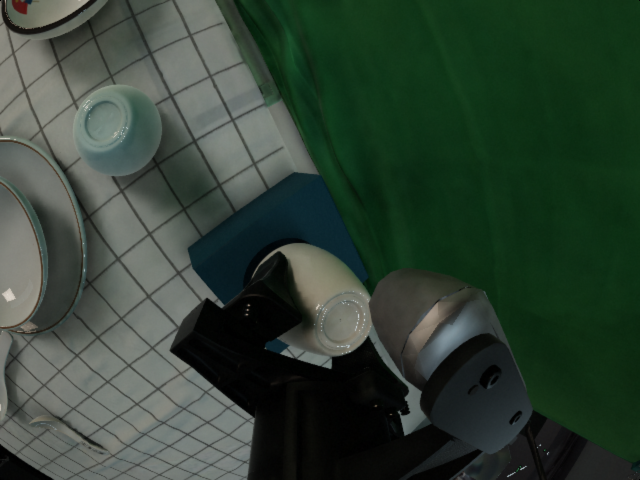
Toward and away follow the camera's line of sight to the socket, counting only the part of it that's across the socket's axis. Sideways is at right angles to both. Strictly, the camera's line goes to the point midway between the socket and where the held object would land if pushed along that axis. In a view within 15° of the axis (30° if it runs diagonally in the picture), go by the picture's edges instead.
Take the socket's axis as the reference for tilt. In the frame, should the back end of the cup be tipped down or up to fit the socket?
down
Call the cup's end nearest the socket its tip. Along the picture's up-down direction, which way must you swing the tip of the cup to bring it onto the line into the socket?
Upward
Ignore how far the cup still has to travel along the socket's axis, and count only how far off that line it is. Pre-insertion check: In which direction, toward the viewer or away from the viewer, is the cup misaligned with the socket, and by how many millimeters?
Toward the viewer, 3.2 mm
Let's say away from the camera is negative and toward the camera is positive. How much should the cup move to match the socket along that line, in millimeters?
-3.2 mm
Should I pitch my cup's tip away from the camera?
No.
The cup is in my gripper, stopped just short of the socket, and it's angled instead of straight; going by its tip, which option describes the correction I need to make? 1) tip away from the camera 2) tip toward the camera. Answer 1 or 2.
2
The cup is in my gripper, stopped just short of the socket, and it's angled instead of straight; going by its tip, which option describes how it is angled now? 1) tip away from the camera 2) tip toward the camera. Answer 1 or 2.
1
